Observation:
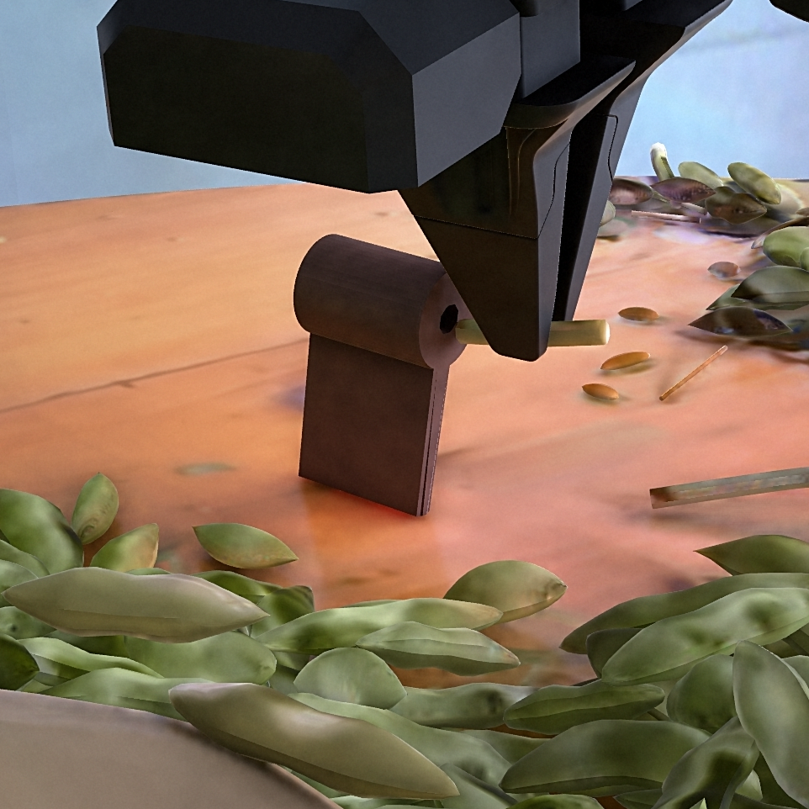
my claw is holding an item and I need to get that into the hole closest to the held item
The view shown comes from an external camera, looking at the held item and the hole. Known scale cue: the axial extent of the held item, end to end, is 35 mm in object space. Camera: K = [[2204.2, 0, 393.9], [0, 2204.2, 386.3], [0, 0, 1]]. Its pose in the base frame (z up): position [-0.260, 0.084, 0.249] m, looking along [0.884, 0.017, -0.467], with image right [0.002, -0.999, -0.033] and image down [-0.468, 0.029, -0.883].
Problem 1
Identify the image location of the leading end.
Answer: (461, 331)
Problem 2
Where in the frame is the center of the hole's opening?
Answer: (448, 319)
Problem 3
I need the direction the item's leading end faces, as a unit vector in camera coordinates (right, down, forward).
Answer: [-0.82, -0.02, 0.58]
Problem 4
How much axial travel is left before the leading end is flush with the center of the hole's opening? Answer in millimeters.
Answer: 1.7 mm
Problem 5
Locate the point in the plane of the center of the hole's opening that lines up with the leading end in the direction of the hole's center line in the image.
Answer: (455, 329)
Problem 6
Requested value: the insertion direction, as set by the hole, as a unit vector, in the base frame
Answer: [0.58, 0.81, 0.00]
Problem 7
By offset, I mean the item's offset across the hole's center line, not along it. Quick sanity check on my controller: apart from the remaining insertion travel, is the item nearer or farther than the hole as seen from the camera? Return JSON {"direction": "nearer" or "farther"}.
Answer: {"direction": "farther"}
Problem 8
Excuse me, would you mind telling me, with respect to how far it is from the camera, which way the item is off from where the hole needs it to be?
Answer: Too far from the camera
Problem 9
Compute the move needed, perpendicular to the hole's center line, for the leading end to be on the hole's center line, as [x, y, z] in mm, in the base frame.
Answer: [-1.8, 1.3, 3.3]
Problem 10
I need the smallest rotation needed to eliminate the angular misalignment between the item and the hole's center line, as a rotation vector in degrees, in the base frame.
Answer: [11, -8, -3]
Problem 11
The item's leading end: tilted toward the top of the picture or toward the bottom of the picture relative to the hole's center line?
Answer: Down
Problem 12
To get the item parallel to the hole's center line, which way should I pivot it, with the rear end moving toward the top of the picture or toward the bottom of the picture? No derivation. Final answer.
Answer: Down
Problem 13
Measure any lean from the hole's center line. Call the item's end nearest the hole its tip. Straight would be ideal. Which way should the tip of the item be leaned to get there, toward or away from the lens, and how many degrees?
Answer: Toward the lens, 4°
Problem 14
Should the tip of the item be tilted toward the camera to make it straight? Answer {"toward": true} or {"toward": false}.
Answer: {"toward": true}
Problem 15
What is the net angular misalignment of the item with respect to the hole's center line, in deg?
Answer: 13°
